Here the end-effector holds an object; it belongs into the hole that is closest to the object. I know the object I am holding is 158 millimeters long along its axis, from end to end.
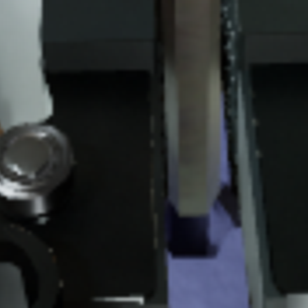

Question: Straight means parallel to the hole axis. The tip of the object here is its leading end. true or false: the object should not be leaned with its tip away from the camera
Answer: true
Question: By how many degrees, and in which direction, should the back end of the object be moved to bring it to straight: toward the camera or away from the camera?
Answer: 4.0°, away from the camera
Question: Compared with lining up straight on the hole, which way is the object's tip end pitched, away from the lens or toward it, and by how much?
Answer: Away from the lens, 4.0°
